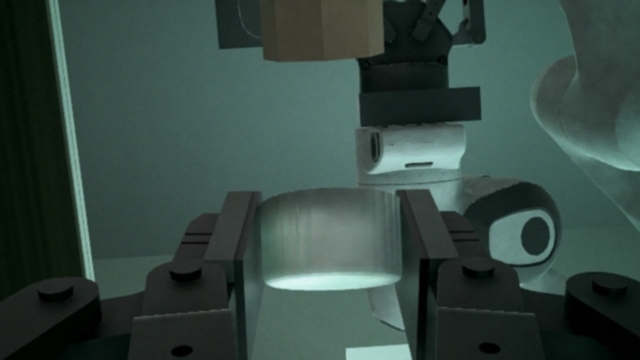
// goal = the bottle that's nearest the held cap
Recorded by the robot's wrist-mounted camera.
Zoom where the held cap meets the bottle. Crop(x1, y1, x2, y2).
crop(180, 0, 530, 350)
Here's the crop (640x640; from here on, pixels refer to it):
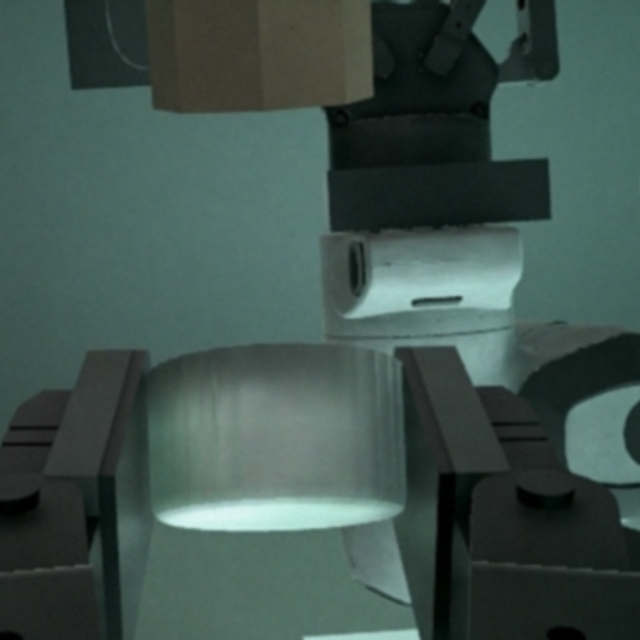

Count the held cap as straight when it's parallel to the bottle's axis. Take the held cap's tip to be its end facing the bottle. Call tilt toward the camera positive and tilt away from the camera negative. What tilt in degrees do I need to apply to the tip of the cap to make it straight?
+27.9°

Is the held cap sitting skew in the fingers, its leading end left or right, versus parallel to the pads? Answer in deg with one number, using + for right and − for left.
-1.4

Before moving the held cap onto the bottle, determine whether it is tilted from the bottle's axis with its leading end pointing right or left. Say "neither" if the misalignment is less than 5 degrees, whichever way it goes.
neither

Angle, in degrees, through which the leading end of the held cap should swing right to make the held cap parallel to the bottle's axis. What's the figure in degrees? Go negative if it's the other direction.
-0.8

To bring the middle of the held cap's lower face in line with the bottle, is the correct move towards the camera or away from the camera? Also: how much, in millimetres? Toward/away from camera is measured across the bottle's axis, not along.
Unclear from this view: probably between 6.0 mm towards and 5.0 mm away. I'd look again from closer, or from another side.
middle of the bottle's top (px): [263, 103]
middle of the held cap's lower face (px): [275, 372]
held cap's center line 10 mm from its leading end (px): [278, 460]
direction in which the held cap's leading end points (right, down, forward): [-0.03, -0.97, 0.25]
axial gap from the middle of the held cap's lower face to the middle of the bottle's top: 29.9 mm
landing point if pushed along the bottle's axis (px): [261, 103]
